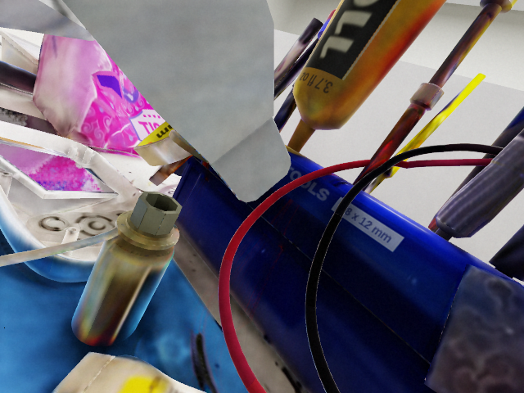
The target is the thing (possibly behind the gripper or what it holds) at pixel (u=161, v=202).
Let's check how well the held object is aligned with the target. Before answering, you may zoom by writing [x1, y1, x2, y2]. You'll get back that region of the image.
[90, 90, 240, 240]
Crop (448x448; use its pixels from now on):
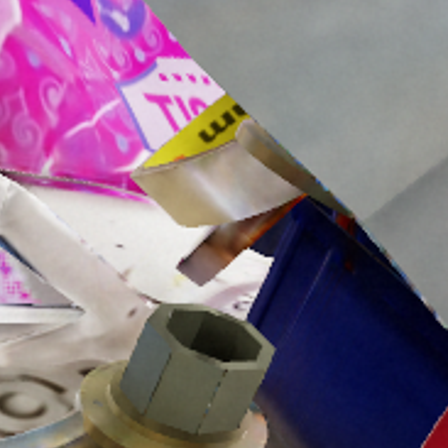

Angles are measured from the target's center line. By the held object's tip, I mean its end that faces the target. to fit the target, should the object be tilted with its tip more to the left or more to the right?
right

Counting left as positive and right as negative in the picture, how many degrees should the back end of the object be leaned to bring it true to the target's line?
4°

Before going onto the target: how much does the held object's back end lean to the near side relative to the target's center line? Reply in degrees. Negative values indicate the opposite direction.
-2

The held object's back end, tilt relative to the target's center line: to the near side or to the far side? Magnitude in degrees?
Far side, 2°

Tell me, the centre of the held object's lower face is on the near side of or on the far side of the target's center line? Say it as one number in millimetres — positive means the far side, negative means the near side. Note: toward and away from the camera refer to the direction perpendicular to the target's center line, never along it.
1.2

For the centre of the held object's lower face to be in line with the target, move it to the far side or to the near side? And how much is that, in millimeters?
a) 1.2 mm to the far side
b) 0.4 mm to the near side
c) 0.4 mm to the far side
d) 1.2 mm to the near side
d
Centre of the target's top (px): (214, 335)
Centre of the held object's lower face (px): (325, 185)
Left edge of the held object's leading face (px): (236, 132)
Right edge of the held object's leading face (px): (406, 233)
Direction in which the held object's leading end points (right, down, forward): [-0.55, 0.82, 0.18]
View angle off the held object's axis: 81°
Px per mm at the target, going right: 9.9
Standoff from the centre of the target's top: 20.1 mm
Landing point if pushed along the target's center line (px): (249, 343)
